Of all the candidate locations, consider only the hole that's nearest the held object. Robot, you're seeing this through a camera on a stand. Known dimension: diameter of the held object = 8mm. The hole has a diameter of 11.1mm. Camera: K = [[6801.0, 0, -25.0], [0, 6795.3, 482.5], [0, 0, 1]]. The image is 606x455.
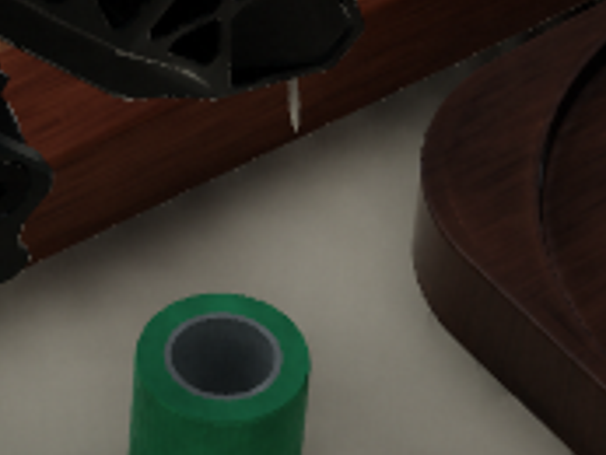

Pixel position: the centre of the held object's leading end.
(296, 131)
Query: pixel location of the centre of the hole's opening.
(223, 356)
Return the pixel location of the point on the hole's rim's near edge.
(219, 394)
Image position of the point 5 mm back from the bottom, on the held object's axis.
(293, 96)
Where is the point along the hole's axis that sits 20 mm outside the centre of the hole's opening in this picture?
(233, 227)
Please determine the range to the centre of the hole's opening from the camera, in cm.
72.2 cm
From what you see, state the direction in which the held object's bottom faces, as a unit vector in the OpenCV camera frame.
[0.08, 0.67, 0.73]
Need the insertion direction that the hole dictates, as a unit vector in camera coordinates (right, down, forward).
[-0.03, 0.66, 0.75]
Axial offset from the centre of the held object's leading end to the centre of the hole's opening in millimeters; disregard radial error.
29.2 mm
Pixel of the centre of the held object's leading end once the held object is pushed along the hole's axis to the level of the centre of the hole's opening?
(278, 322)
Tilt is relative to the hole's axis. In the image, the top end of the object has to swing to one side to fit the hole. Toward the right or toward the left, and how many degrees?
Toward the right, 6°
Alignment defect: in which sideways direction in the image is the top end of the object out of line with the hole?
Left
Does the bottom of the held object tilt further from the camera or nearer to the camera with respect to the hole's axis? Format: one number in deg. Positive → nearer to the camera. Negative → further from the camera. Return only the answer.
1
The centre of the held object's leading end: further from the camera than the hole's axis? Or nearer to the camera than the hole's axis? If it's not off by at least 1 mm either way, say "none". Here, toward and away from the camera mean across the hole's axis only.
further
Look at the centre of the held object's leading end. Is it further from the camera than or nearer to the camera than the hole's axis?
further
